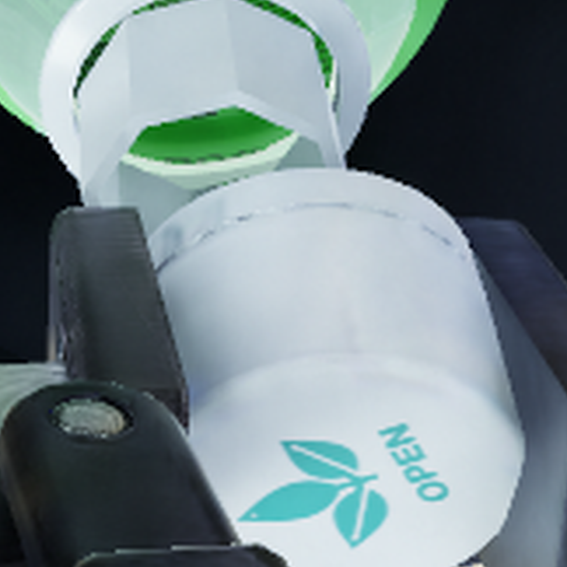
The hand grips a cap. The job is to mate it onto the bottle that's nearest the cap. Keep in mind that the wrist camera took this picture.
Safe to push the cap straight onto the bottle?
No. Tilt the cap's tail end 7 deg towards the camera, pivoting on its leading end. Move the cap 5 mm left and 3 mm towards the camera. Then slide it straight on.
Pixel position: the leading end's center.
(294, 294)
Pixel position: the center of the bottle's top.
(217, 205)
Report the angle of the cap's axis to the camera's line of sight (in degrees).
47 deg
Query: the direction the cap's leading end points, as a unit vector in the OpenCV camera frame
[0.04, -0.62, 0.78]
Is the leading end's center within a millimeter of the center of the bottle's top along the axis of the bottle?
no
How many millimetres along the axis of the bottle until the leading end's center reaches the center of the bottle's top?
10 mm
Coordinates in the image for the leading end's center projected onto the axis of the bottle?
(226, 278)
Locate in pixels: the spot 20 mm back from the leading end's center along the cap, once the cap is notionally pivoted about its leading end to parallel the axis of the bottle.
(322, 461)
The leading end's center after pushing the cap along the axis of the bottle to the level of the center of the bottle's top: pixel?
(282, 221)
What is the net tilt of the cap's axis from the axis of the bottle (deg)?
7 deg
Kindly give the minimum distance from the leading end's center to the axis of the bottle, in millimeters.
6 mm
